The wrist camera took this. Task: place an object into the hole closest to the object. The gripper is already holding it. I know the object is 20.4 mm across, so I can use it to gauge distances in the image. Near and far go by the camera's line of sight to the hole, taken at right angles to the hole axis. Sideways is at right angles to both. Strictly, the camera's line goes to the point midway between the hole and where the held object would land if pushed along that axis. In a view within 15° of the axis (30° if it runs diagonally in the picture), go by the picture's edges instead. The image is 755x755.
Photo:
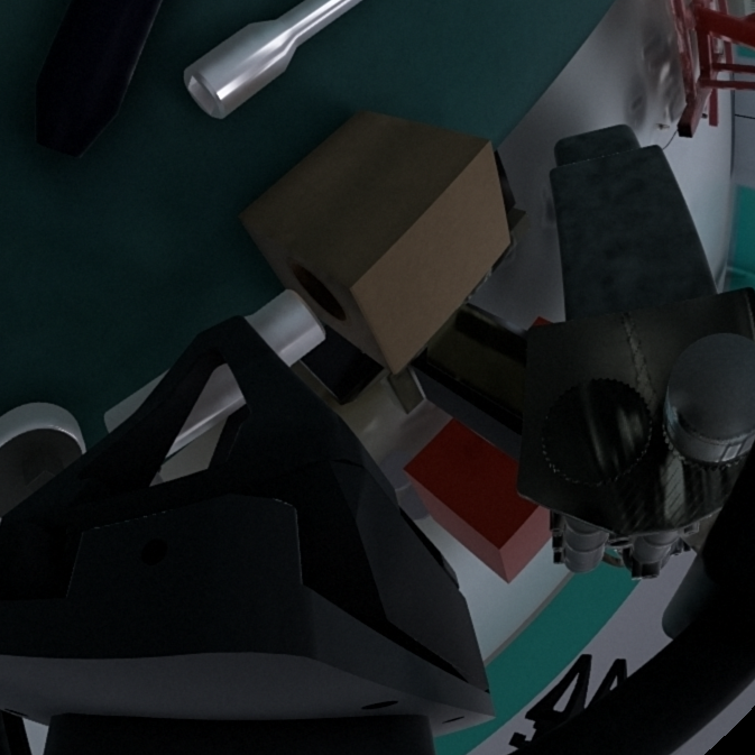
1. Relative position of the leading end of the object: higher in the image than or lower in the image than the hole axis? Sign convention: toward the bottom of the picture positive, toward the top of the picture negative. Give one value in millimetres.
+2.2
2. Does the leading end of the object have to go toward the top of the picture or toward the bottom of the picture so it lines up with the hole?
Up
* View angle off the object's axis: 82°
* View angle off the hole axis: 78°
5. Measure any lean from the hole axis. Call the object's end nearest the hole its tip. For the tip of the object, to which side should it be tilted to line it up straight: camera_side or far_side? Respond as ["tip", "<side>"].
["tip", "far_side"]
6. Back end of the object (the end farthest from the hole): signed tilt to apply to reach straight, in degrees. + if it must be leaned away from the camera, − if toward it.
-2°
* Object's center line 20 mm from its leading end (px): (251, 354)
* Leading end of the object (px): (308, 312)
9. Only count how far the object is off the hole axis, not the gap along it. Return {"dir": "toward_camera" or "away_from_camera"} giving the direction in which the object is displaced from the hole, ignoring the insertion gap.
{"dir": "away_from_camera"}
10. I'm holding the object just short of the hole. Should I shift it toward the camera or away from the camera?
I should shift it toward the camera.
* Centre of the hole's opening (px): (318, 292)
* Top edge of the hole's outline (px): (291, 263)
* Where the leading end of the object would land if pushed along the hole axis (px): (319, 301)
